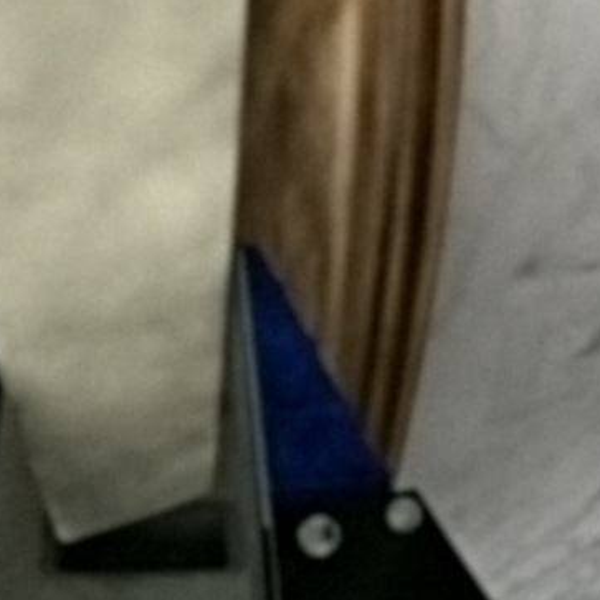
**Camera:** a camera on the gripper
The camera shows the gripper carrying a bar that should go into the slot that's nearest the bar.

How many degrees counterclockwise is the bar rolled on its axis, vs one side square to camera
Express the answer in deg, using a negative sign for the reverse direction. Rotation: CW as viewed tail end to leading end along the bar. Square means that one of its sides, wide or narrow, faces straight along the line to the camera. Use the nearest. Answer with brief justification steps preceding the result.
Across its leading end, its midline runs from (52, 519) to (202, 468)
Square to the camera, that would run from (49, 502) to (208, 484)
So it's rolled about 14° counterclockwise
Answer: 14
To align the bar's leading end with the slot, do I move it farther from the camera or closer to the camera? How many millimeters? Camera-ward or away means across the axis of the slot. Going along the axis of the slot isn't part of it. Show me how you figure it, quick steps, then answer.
Leading end at (128, 495), slot at (141, 539)
Gap along the axis ≈ 7.1 mm
Pushed straight in, it lands at (131, 512)
Its miss has a component of 27.8 px farther from the camera
Scale that way ≈ 4.38 px/mm
Offset = 27.8 / 4.38 = 6.3 mm
Answer: 6.3 mm closer
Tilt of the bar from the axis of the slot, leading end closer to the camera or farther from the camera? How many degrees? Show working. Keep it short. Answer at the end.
If it were straight, the bar would be seen about 30° from end-on
It's seen about 26° from end-on
Its tail end leans 30 - 26 = 4° closer to the camera, so its leading end points farther from the camera
Answer: 4° farther
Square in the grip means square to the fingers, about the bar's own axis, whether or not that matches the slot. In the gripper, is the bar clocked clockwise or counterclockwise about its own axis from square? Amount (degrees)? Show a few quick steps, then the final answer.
Across its leading end, its midline runs from (52, 519) to (202, 468)
Square in the fingers, that would run from (49, 493) to (209, 494)
So it's rolled about 22° counterclockwise
Answer: 22° counterclockwise
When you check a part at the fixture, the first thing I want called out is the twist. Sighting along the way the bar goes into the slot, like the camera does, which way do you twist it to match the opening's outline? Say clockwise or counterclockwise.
clockwise
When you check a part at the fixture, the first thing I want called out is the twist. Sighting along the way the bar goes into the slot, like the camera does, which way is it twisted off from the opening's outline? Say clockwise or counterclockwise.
counterclockwise
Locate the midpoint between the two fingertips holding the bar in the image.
(116, 276)
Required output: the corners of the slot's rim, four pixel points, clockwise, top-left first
(57, 508), (224, 504), (231, 568), (52, 571)
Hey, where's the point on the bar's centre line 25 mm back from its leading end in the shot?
(119, 427)
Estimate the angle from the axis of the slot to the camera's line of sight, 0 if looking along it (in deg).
26
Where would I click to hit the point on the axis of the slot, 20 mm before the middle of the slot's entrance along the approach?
(133, 488)
